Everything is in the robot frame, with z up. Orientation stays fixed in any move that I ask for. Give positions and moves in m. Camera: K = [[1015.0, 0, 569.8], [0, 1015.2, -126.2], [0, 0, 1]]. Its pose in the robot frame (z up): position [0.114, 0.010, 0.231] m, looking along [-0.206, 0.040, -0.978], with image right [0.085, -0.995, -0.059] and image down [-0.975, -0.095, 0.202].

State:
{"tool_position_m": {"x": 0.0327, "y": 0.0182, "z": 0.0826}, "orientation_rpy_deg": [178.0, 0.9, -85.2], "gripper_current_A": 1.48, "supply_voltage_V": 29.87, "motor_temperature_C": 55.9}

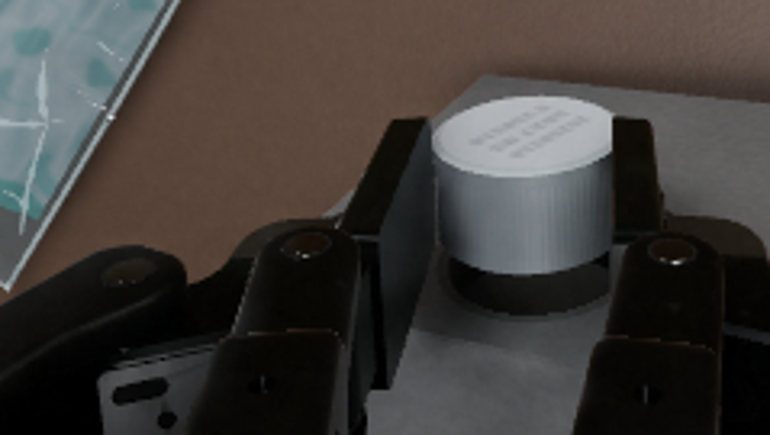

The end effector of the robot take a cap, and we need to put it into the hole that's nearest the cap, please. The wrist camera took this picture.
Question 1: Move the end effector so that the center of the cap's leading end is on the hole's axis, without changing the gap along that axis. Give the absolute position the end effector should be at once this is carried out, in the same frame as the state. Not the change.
{"x": 0.0327, "y": 0.0184, "z": 0.0762}
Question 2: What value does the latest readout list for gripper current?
1.48 A
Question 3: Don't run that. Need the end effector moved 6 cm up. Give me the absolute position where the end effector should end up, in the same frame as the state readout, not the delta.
{"x": 0.0327, "y": 0.0182, "z": 0.1426}
